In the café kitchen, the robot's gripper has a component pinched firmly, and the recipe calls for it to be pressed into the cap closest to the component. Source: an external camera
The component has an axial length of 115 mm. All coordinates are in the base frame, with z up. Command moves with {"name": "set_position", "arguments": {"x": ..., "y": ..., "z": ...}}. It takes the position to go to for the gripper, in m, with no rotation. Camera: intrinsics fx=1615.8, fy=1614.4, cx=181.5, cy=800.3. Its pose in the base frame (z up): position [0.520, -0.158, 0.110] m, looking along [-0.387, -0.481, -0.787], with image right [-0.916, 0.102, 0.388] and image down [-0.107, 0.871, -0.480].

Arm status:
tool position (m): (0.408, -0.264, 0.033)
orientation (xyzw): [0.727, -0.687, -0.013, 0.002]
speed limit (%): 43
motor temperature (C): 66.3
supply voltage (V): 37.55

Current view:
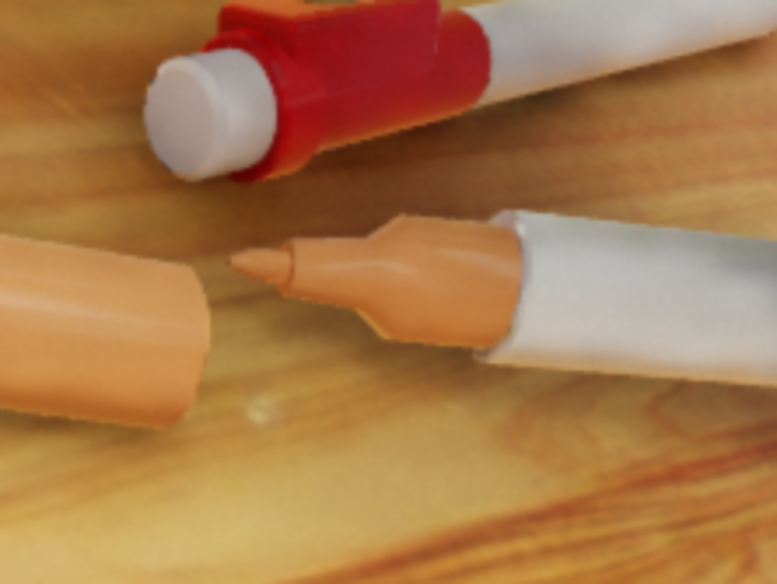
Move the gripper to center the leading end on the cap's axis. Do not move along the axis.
{"name": "set_position", "arguments": {"x": 0.407, "y": -0.256, "z": 0.031}}
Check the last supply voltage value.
37.55 V
